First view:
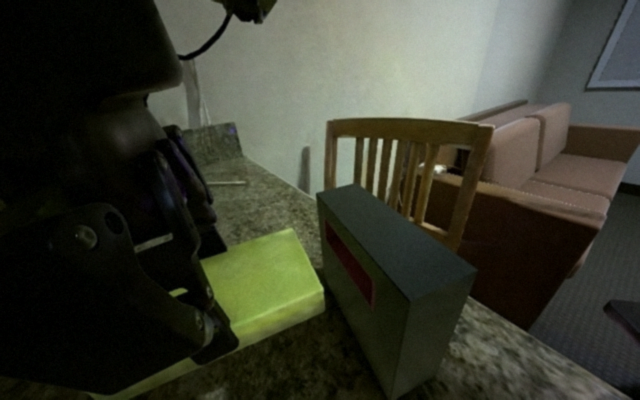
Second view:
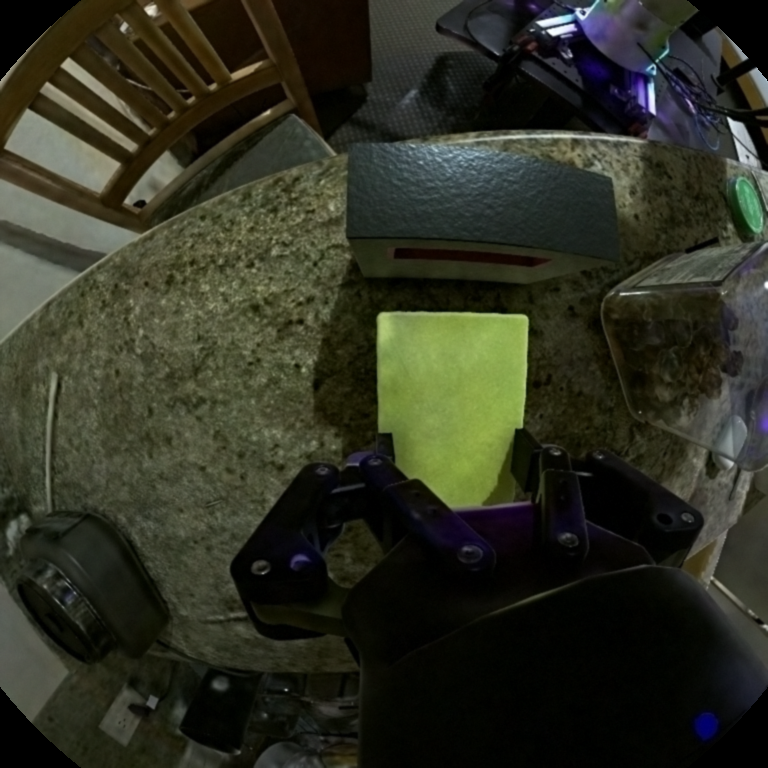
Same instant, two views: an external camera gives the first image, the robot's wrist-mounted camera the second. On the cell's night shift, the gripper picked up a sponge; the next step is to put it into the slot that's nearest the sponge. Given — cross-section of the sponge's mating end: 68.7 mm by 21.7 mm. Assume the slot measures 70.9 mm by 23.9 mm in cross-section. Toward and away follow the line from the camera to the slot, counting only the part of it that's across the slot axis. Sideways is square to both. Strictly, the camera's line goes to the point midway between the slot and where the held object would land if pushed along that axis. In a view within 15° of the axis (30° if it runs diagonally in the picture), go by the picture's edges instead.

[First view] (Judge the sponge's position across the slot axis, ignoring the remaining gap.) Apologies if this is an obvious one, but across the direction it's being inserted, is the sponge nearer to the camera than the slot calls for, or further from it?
further
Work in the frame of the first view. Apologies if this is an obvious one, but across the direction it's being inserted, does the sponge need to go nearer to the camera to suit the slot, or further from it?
nearer
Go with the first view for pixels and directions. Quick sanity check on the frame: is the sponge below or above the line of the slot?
Above
